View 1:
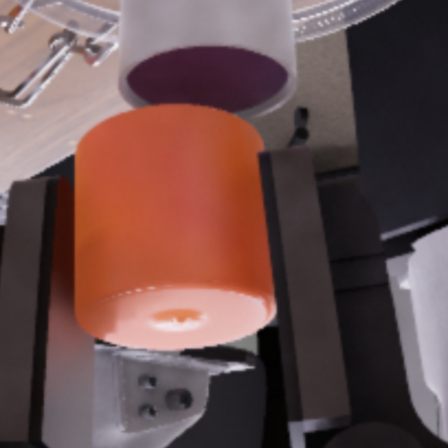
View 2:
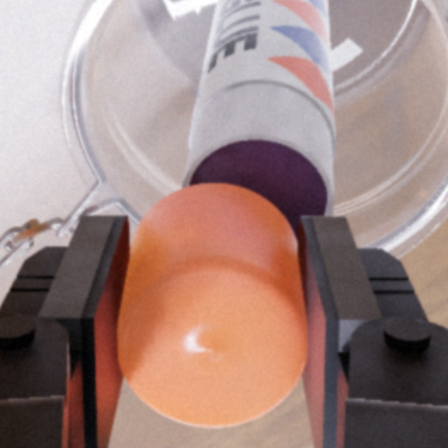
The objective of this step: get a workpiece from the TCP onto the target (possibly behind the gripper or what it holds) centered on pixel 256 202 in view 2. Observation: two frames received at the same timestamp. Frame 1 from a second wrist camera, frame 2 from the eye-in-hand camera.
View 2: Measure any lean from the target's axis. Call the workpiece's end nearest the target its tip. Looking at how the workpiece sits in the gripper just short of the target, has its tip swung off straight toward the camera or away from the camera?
Its tip has swung 8° away from the camera.

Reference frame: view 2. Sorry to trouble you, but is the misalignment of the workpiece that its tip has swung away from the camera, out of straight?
Yes

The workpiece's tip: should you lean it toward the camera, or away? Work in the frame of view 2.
toward

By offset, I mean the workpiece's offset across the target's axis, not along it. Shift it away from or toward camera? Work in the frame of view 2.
Toward

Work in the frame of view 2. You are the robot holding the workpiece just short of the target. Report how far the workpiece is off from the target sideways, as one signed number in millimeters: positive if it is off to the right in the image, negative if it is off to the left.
-5.8 mm

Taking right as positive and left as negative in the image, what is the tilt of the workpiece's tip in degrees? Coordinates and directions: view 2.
-3°

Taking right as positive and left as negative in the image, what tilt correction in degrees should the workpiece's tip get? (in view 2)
3°
